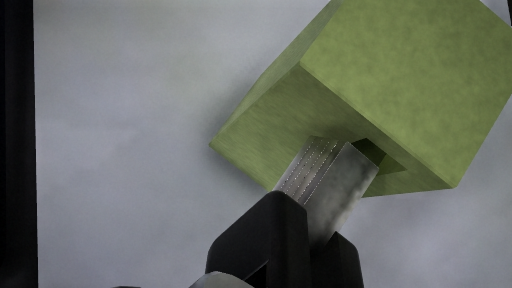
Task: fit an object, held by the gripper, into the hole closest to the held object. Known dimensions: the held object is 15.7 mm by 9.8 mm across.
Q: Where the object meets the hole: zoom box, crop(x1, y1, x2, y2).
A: crop(220, 50, 430, 260)
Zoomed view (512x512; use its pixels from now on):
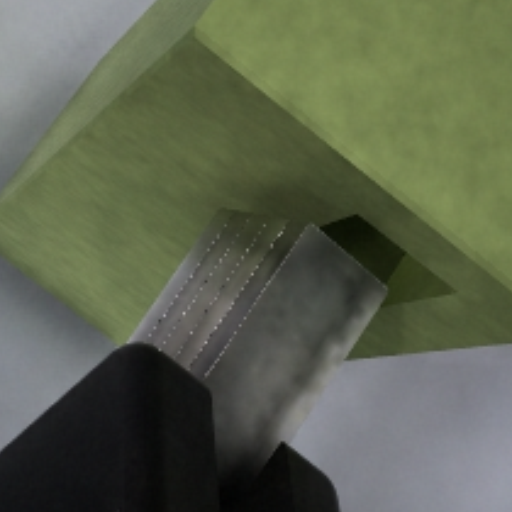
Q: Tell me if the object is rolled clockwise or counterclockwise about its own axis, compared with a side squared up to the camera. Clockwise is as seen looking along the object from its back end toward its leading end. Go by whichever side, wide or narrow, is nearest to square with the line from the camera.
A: Clockwise
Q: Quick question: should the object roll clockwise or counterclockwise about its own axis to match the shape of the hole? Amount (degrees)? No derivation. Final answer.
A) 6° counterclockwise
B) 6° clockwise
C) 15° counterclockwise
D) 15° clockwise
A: C
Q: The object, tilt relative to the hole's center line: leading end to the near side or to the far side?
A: Near side
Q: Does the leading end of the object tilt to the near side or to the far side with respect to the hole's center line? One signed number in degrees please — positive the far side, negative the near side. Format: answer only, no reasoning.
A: -5
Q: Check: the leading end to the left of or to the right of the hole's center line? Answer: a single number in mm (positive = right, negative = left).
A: -5
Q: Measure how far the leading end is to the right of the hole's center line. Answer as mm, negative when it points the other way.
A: -5
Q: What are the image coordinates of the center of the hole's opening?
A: (364, 264)
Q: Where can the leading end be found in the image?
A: (302, 244)
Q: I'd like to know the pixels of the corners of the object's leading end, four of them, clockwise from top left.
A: (221, 204), (314, 217), (392, 287), (292, 266)
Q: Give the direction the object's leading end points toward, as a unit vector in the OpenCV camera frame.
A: [0.57, -0.80, 0.17]
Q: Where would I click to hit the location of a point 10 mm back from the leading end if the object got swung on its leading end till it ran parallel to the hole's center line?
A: (241, 335)
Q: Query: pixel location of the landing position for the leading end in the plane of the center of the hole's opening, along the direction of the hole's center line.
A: (312, 229)
